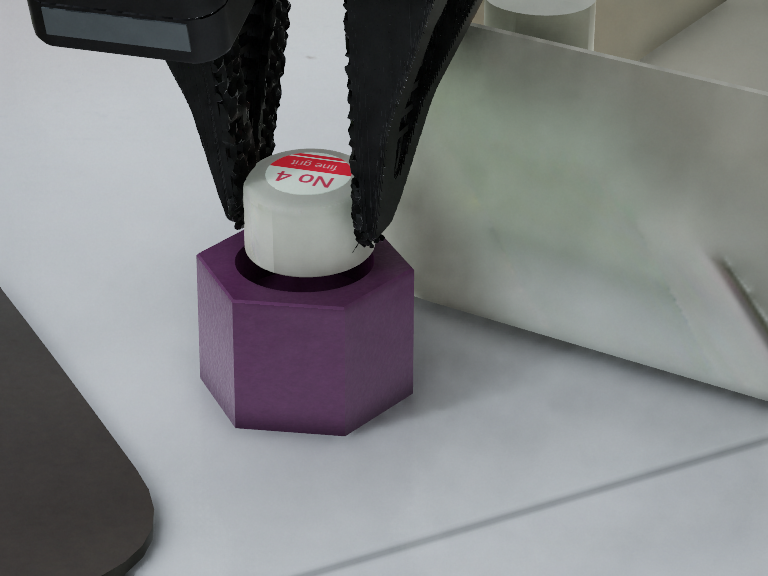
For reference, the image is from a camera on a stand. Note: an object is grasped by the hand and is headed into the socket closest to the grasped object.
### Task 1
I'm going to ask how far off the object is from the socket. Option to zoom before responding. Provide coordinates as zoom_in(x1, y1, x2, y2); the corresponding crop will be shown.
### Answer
zoom_in(160, 160, 400, 400)
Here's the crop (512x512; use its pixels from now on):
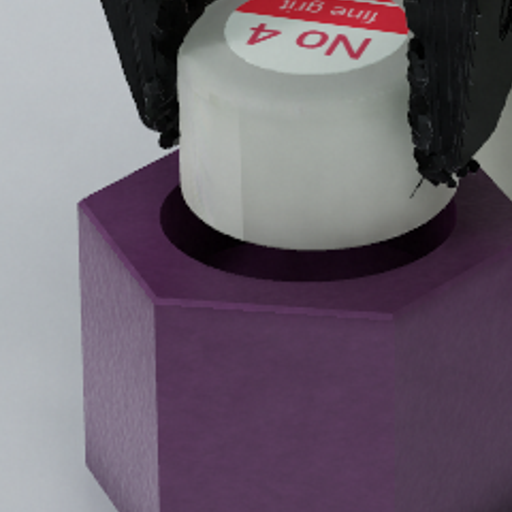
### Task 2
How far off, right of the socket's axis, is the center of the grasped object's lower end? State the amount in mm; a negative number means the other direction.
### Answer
+1.3
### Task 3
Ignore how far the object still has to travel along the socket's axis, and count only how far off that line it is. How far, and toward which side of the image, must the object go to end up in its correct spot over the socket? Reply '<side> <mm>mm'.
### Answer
left 1.3mm
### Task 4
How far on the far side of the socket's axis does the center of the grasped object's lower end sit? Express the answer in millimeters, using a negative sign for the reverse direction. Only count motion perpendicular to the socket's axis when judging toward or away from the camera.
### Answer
+3.2
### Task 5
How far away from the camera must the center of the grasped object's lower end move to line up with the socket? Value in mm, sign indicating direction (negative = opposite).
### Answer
-3.2
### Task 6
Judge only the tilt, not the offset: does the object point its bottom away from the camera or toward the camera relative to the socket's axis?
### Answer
away
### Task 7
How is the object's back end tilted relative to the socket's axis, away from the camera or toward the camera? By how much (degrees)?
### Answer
4° toward
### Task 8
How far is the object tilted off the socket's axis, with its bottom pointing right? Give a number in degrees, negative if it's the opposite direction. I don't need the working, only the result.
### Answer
+1
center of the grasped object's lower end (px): (320, 179)
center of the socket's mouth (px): (308, 214)
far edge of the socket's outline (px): (308, 149)
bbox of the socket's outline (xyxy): [159, 149, 457, 282]
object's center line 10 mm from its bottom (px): (317, 99)
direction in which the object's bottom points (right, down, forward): [0.02, 0.85, 0.52]
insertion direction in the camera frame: [0.00, 0.89, 0.46]
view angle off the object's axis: 60°
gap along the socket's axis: 2.6 mm
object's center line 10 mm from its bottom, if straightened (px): (319, 96)
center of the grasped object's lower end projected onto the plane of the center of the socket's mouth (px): (320, 200)
